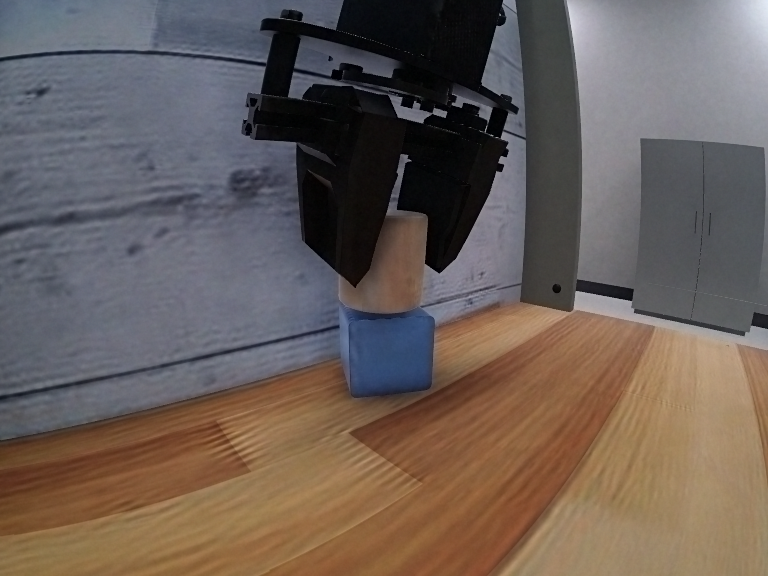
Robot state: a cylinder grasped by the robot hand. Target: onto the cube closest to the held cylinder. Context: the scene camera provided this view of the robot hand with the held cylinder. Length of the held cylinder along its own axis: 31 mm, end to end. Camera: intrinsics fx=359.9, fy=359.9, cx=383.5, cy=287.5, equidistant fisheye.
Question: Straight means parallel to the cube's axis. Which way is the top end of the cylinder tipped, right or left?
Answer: It's tipped right.
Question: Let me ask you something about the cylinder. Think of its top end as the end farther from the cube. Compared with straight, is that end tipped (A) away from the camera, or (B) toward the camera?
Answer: B
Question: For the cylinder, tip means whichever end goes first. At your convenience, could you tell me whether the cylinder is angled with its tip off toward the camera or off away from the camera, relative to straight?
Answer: Away
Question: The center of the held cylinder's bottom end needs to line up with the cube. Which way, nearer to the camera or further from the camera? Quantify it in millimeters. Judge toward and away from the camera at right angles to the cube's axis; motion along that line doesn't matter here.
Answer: 6.7 mm further
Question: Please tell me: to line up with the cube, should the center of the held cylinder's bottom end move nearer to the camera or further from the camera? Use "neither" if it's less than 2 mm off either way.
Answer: Further
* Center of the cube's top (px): [383, 307]
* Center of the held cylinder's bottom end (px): [380, 300]
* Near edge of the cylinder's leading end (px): [379, 314]
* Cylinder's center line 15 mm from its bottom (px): [382, 258]
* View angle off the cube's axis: 74.8°
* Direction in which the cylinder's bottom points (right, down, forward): [-0.05, 0.96, 0.28]
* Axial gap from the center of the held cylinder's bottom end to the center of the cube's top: 4.3 mm
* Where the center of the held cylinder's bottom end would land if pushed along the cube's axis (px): [380, 312]
